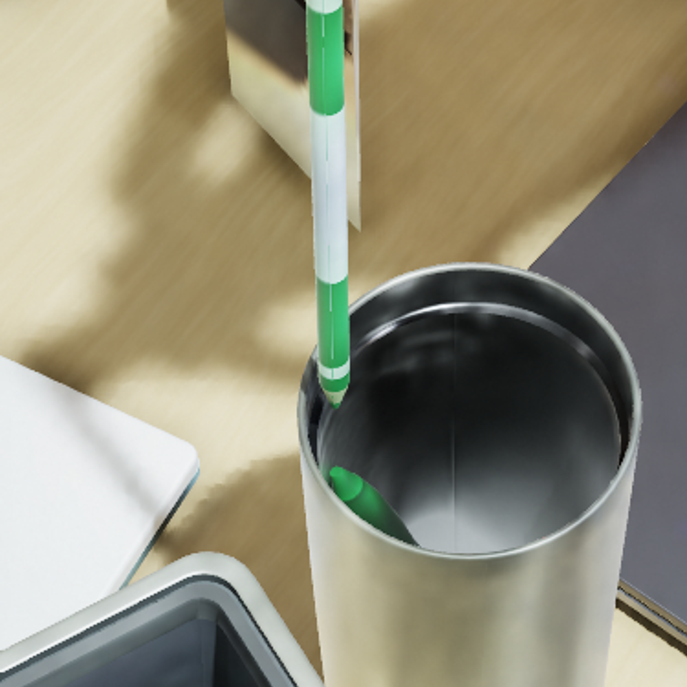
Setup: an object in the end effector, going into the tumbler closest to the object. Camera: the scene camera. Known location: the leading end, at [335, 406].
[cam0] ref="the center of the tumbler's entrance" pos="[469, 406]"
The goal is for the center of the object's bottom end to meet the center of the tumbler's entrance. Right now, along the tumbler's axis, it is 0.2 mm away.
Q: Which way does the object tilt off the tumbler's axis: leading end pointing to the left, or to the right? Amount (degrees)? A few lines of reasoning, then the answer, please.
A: Leading end at [335, 406]
50 mm back along its center line: [331, 286]
If it were straight, that would be at [327, 287]
The difference has a component of 4.0 px to the right
At about 4.6 px/mm, that's 4.0 / 4.6 = 0.9 mm
Its rear end leans asin(0.9 / 50) = 1° that way, so its leading end points to the left
Answer: Left, 1°
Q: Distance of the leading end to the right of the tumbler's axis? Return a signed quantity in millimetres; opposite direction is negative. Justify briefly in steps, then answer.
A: Leading end at [335, 406], tumbler at [469, 406]
Gap along the axis ≈ 0.2 mm
Pushed straight in, it lands at [335, 406]
Its miss has a component of 134.1 px to the left
Scale that way ≈ 4.35 px/mm
Offset = 134.1 / 4.35 = 30.8 mm
Answer: -30.8
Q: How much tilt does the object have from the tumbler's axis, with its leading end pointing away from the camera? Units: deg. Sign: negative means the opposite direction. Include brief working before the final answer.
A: If it were straight, the object would be seen about 31° from end-on
It's seen about 32° from end-on
Its rear end leans 32 - 31 = 1° further from the camera, so its leading end points nearer to the camera
Answer: -1
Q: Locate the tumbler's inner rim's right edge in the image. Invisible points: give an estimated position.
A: [635, 401]
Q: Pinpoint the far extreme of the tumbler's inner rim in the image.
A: [463, 268]
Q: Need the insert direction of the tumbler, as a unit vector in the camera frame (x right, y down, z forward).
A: [-0.03, 0.55, 0.83]
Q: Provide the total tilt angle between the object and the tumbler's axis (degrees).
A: 1°
